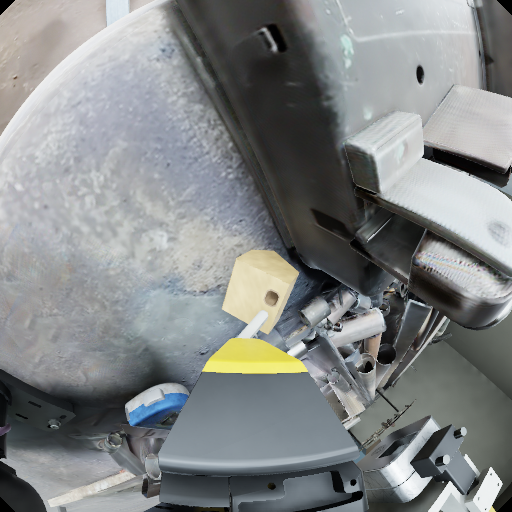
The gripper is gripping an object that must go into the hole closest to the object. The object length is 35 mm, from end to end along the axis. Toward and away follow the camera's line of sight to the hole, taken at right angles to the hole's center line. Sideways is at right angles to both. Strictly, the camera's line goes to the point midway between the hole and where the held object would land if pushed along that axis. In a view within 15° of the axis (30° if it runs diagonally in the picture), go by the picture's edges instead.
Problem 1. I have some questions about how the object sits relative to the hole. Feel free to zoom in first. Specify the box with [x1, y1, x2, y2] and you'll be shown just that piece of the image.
[200, 280, 300, 380]
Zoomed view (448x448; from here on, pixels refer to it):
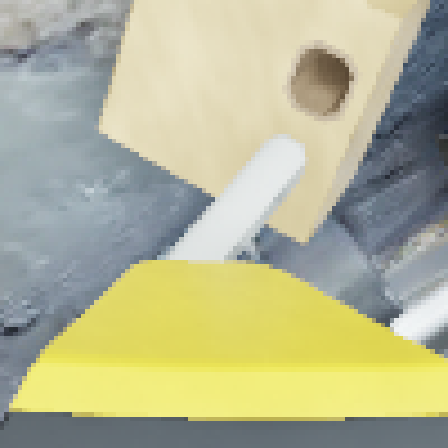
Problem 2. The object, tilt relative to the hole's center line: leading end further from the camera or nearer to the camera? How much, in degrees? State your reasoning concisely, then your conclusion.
Leading end at (291, 151)
10 mm back along its center line: (247, 203)
If it were straight, that would be at (258, 190)
The difference has a component of 19.5 px further from the camera
At about 6.64 px/mm, that's 19.5 / 6.64 = 2.9 mm
Its back end leans asin(2.9 / 10) = 17° that way, so its leading end points nearer to the camera
Answer: 17° nearer
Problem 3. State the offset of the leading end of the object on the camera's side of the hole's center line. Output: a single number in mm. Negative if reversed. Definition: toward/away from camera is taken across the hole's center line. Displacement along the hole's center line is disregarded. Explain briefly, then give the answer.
Leading end at (291, 151), hole at (320, 82)
Gap along the axis ≈ 25.0 mm
Pushed straight in, it lands at (357, 72)
Its miss has a component of 30.8 px nearer to the camera
Scale that way ≈ 5.94 px/mm
Offset = 30.8 / 5.94 = 5.2 mm
Answer: 5.2
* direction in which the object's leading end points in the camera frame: [0.53, -0.46, 0.71]
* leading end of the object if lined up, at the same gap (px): (250, 160)
